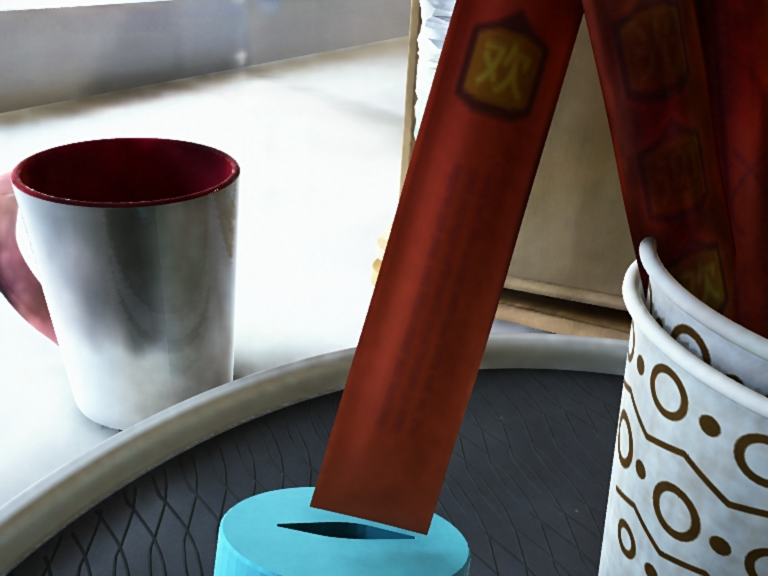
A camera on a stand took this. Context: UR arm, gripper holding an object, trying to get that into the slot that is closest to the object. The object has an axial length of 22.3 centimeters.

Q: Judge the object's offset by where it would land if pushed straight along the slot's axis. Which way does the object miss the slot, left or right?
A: right
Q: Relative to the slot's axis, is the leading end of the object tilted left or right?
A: left
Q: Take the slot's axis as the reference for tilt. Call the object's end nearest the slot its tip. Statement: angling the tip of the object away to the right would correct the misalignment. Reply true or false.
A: true
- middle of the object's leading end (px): (368, 520)
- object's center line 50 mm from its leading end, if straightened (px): (399, 284)
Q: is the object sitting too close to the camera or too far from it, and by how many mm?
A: too close to the camera, 4.9 mm
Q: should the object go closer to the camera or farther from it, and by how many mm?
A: farther from the camera, 4.9 mm
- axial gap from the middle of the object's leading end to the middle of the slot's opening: 4.6 mm
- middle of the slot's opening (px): (346, 530)
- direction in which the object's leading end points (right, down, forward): [-0.28, 0.96, 0.04]
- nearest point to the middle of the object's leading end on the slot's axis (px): (349, 509)
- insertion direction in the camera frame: [-0.13, 0.99, 0.04]
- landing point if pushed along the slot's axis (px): (366, 542)
